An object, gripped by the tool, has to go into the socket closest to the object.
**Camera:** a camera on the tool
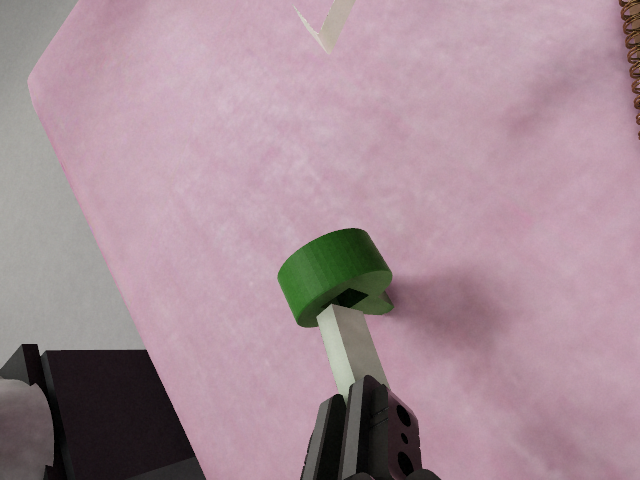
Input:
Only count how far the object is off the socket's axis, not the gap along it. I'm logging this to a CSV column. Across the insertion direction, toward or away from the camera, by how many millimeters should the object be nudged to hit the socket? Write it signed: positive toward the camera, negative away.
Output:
-4.2
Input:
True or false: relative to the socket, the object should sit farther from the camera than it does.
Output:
True
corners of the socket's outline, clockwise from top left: (320, 307), (348, 287), (369, 294), (343, 312)
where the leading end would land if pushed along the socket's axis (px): (334, 303)
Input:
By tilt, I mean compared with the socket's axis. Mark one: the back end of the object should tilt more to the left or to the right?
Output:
right
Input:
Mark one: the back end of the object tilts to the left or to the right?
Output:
left
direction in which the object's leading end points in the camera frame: [-0.28, -0.72, 0.63]
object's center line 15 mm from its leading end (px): (351, 346)
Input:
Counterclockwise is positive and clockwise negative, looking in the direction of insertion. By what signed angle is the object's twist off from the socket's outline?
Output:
+14°
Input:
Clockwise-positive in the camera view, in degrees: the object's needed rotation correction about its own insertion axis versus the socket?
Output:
14°
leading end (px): (339, 314)
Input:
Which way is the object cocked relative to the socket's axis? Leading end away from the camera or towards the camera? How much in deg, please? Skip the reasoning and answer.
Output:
12° away
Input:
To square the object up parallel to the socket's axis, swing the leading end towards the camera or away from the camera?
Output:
towards
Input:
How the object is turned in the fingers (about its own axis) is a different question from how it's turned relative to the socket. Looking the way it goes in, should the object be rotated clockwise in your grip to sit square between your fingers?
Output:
Yes
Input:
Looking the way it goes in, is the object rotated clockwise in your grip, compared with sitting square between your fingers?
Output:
No
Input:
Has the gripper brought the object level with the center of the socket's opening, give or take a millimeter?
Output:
no
